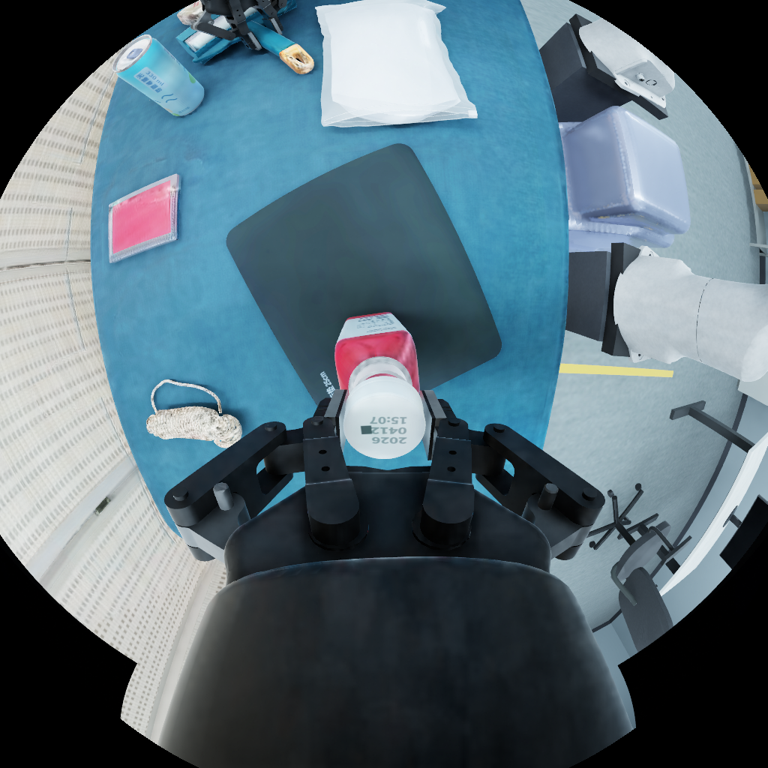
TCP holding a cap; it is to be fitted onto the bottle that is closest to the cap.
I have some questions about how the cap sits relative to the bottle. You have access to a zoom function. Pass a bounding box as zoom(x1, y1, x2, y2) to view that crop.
zoom(330, 320, 450, 440)
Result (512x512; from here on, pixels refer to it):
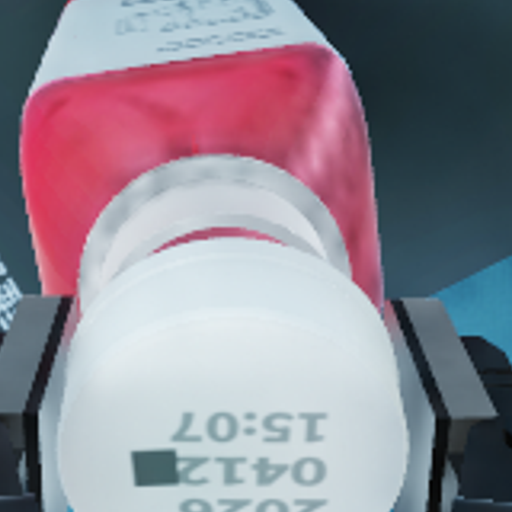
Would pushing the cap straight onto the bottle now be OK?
Not yet. Tilt the cap's tail end 4° to the right and 8° toward the viewer, pivoting on its leading end. Then push it straight on.
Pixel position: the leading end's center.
(231, 384)
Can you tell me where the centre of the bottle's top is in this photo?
(223, 333)
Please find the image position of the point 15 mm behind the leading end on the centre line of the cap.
(232, 457)
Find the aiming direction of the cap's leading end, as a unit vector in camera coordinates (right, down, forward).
[-0.01, -0.48, 0.88]
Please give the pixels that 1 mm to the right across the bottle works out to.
7.4
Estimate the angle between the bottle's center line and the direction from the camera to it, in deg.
23°
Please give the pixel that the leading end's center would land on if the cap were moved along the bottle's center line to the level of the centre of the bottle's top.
(222, 330)
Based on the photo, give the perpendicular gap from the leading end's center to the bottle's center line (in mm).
0.4 mm
